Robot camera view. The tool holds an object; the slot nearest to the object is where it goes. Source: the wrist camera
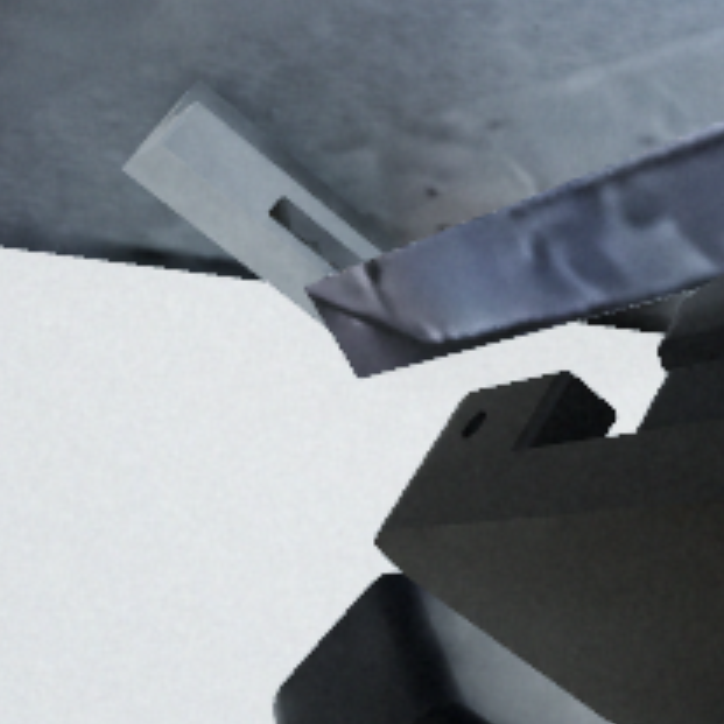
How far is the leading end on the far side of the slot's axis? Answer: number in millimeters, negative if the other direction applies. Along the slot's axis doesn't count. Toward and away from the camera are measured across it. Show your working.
Leading end at (332, 332), slot at (324, 244)
Gap along the axis ≈ 1.7 mm
Pushed straight in, it lands at (330, 333)
Its miss has a component of 28.2 px nearer to the camera
Scale that way ≈ 3.87 px/mm
Offset = 28.2 / 3.87 = 7.3 mm
=> -7.3
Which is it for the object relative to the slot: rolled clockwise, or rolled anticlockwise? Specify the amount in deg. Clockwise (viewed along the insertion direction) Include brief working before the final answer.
Across its leading end, its midline runs from (305, 287) to (359, 377)
Matched to the slot, that would run from (291, 299) to (373, 364)
So it's rolled about 21° clockwise
=> clockwise, 21°
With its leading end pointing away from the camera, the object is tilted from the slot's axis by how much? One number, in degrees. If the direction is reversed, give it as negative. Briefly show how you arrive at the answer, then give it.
If it were straight, the object would be seen about 24° from end-on
It's seen about 25° from end-on
Its tail end leans 25 - 24 = 1° further from the camera, so its leading end points nearer to the camera
=> -1
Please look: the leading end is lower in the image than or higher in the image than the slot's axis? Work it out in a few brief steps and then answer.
Leading end at (332, 332), slot at (324, 244)
Gap along the axis ≈ 1.7 mm
Pushed straight in, it lands at (330, 333)
Its miss has a component of 85.0 px toward the bottom of the picture
Scale that way ≈ 3.98 px/mm
Offset = 85.0 / 3.98 = 21.4 mm
=> lower
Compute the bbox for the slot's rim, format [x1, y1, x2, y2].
[266, 194, 379, 293]
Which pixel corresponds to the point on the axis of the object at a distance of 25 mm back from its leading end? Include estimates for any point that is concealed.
(378, 317)
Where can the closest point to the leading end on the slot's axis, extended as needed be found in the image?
(327, 243)
